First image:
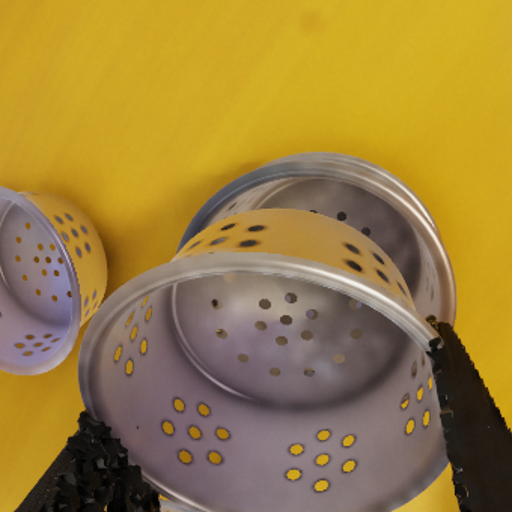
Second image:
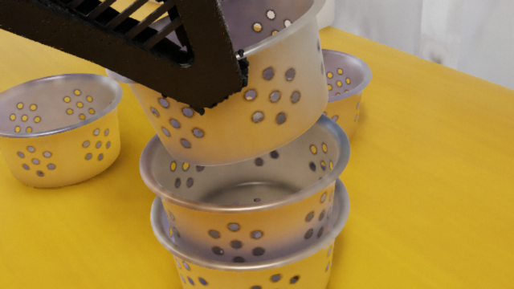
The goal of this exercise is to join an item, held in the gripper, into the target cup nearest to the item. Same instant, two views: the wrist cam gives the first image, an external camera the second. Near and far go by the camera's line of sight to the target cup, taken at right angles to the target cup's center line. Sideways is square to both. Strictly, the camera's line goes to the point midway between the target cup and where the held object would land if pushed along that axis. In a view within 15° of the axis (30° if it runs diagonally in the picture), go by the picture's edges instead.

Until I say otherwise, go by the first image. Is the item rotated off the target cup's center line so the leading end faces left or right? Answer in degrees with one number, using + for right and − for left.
-8

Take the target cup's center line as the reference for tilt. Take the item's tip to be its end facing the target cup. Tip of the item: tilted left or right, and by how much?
Left by 8°

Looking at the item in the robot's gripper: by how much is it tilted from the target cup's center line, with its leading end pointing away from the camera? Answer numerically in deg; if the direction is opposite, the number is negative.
-11

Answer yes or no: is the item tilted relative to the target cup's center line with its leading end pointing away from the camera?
no
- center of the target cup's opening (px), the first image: [308, 308]
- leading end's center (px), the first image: [286, 318]
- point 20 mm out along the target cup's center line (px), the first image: [295, 341]
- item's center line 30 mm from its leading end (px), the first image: [268, 406]
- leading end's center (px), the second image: [247, 120]
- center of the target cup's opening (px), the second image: [243, 146]
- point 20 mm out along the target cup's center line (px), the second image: [239, 95]
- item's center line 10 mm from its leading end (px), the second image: [238, 95]
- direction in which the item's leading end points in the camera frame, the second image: [0.30, 0.83, 0.46]
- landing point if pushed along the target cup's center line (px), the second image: [248, 141]
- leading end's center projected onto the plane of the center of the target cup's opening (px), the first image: [292, 306]
